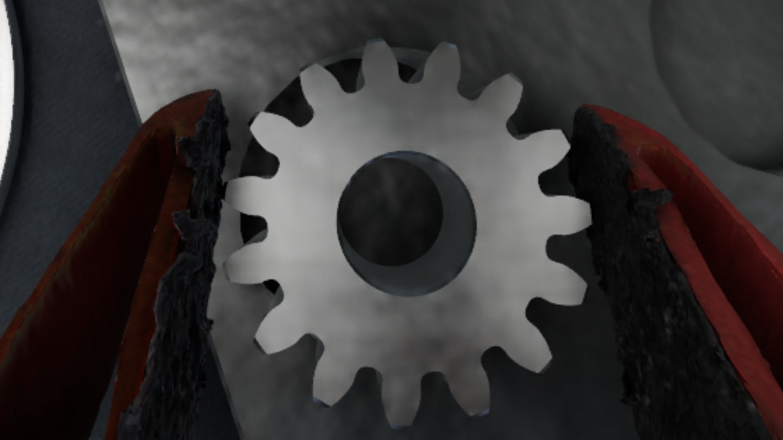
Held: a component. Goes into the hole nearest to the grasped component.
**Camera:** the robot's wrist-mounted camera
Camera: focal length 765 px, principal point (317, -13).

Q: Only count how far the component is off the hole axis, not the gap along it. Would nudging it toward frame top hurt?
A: No
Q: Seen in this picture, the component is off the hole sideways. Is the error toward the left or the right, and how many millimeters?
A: Toward the left, 2 mm
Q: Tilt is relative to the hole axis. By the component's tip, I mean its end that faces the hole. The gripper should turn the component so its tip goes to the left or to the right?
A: So the tip goes to the left.
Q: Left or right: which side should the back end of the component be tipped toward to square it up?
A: Right
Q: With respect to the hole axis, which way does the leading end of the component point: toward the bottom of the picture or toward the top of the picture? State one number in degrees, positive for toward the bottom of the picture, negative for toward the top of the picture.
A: 0.3
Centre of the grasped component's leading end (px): (390, 211)
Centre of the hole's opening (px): (389, 194)
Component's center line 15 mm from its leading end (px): (398, 217)
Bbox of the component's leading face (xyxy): [245, 66, 536, 368]
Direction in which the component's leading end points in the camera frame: [0.02, 0.23, 0.97]
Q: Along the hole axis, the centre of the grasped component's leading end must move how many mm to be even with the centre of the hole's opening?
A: Unclear when looking along the axis: about 0 to 12 mm. A look from the side would settle it.
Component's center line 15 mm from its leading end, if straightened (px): (417, 217)
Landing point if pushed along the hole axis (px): (379, 208)
